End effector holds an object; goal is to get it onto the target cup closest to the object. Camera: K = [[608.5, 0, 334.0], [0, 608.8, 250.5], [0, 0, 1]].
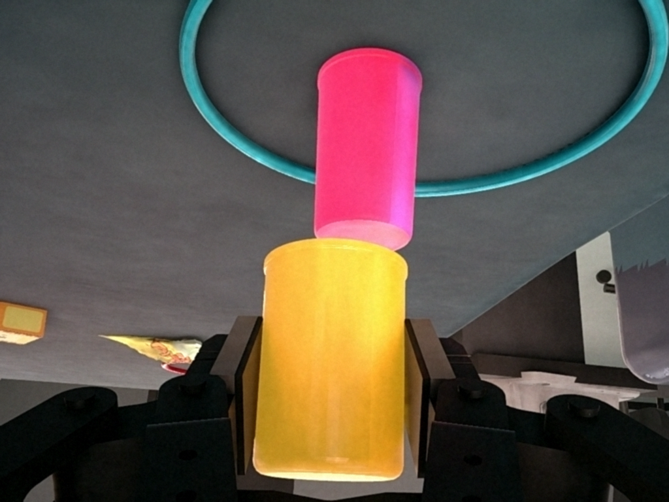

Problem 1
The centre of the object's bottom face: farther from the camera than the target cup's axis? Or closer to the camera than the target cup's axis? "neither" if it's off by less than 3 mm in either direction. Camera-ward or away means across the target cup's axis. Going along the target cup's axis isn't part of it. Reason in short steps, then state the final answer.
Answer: Leading end at (335, 267), target cup at (362, 240)
Gap along the axis ≈ 13.2 mm
Pushed straight on, it lands at (338, 221)
Its miss has a component of 18.0 px closer to the camera
Scale that way ≈ 1.33 px/mm
Offset = 18.0 / 1.33 = 13.5 mm
Answer: closer
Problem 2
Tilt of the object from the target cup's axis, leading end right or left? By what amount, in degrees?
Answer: 1 deg left
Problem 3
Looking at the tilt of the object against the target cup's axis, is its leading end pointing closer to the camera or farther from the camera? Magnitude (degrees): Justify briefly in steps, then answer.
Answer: If it were straight, the object would be seen about 72° from end-on
It's seen about 68° from end-on
Its rear end leans 72 - 68 = 4° closer to the camera, so its leading end points farther from the camera
Answer: 4 deg farther
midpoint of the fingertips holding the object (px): (332, 362)
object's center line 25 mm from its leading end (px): (332, 362)
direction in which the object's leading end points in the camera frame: [0.04, -0.92, 0.40]
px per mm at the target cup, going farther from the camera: 1.2
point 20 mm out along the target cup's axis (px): (359, 307)
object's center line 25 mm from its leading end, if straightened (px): (330, 363)
